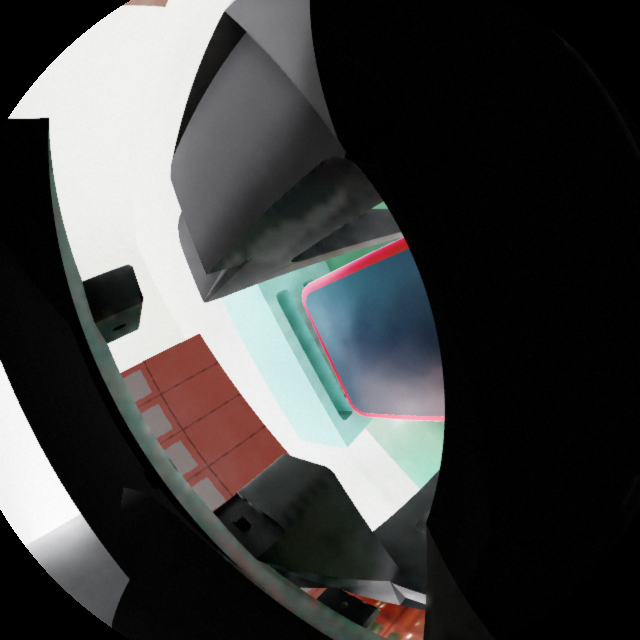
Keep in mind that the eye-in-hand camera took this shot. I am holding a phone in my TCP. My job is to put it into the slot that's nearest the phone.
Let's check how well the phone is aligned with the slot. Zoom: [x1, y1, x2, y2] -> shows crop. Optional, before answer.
[210, 210, 490, 490]
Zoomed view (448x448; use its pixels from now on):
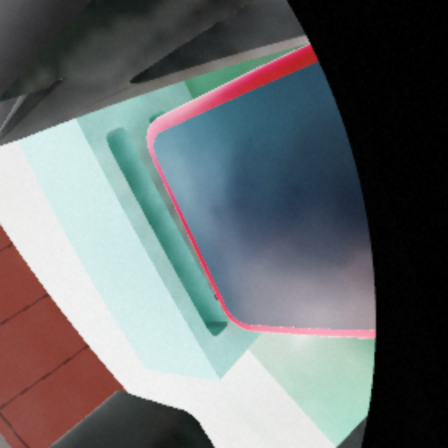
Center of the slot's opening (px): (169, 236)
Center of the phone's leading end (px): (193, 232)
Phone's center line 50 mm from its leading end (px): (312, 214)
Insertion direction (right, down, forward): [-0.60, 0.27, 0.75]
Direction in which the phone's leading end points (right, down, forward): [-0.62, 0.19, 0.76]
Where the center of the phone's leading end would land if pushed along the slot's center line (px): (184, 234)
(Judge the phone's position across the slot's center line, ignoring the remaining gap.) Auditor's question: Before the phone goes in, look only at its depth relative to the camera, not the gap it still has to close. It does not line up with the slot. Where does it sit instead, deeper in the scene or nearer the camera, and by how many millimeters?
Deeper in the scene, 7.2 mm
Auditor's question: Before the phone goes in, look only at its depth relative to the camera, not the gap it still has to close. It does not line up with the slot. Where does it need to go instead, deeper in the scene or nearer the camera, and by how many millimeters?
Nearer the camera, 7.2 mm
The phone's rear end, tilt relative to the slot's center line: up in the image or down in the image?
Down
